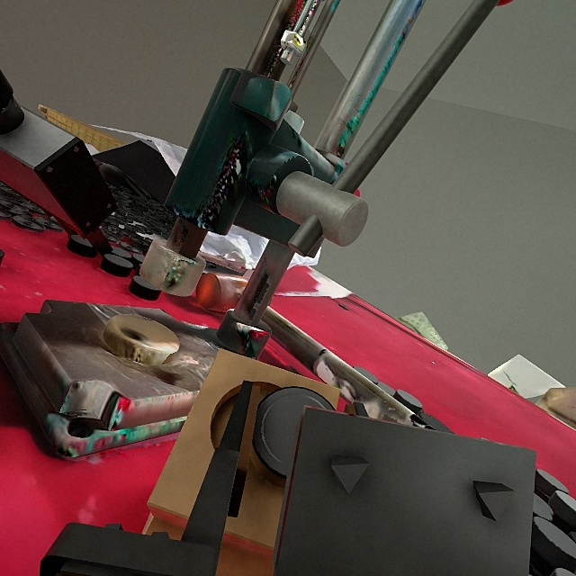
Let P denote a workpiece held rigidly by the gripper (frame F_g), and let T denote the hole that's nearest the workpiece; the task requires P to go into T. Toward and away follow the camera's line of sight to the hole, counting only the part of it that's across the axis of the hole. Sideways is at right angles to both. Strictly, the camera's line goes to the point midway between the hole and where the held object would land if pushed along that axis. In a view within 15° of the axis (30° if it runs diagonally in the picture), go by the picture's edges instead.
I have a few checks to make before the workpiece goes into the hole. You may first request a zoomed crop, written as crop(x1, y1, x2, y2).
crop(180, 280, 450, 550)
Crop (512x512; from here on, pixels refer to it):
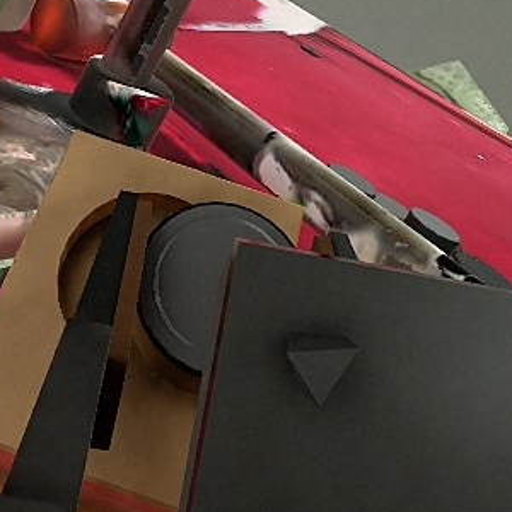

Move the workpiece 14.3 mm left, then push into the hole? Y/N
Yes. It's already straight, so go ahead.

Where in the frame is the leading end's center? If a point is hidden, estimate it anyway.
(211, 308)

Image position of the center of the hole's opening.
(150, 277)

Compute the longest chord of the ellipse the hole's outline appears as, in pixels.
184

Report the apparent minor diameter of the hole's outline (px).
181

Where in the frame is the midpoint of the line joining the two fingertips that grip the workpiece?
(225, 250)

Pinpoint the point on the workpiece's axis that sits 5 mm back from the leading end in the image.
(215, 300)

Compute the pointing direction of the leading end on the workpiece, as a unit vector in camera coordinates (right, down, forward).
[-0.16, 0.64, 0.75]

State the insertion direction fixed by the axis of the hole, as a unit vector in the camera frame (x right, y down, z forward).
[-0.17, 0.62, 0.76]

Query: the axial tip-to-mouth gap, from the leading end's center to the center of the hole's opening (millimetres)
1.2

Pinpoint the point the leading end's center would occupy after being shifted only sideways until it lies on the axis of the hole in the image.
(150, 275)

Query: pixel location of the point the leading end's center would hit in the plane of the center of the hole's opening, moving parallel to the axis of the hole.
(210, 310)
